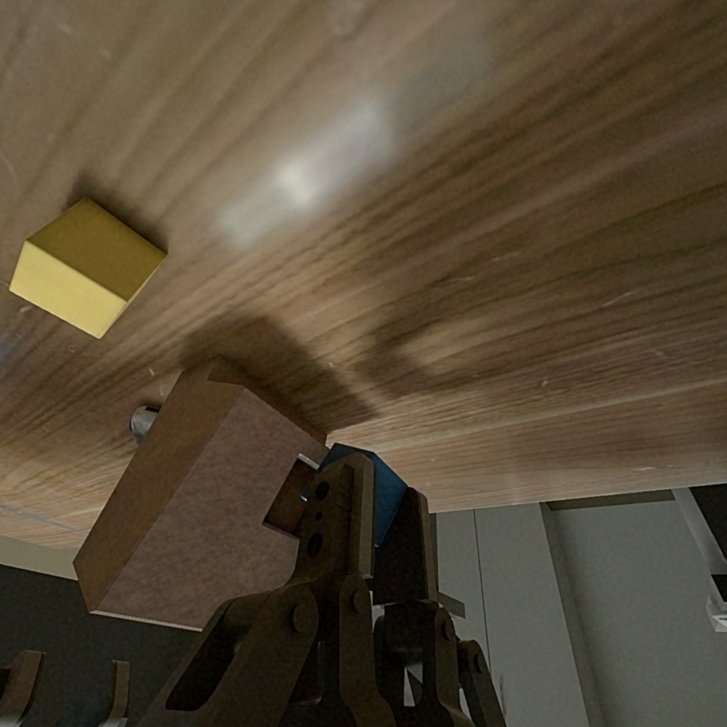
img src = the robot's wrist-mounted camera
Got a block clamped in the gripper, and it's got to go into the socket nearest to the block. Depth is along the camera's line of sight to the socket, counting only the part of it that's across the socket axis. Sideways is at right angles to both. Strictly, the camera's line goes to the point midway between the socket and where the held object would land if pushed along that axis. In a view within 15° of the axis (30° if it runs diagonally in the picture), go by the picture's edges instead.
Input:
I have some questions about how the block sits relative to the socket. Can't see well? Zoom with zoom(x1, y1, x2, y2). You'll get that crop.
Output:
zoom(210, 370, 460, 620)
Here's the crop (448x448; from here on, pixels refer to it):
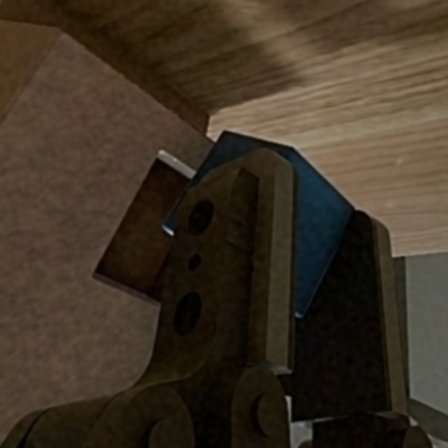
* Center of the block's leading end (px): (227, 204)
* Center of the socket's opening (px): (171, 234)
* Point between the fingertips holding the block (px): (295, 229)
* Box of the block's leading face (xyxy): [159, 128, 284, 279]
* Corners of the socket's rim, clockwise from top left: (160, 148), (236, 199), (180, 317), (90, 277)
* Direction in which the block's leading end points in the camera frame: [-0.64, 0.03, 0.77]
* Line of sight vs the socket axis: 42.1°
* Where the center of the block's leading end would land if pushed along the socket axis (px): (207, 196)
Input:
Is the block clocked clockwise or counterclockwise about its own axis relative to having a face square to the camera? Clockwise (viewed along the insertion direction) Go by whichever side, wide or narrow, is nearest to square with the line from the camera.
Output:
Clockwise
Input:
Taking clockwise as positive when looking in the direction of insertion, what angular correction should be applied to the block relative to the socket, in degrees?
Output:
-6.3°
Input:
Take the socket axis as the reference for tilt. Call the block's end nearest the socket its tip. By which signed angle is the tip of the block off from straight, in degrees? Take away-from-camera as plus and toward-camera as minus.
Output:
+7.0°
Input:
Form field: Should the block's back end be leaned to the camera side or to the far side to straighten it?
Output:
The back end should be leaned 7.0° to the far side.
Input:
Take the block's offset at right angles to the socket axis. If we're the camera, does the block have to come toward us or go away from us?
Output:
toward us
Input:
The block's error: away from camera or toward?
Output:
Away from the camera.
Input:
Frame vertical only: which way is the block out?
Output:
Toward the top
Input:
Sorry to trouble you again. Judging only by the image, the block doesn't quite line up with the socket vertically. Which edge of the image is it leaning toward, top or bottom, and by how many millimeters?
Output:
Top, 11.0 mm
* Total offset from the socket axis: 12.4 mm
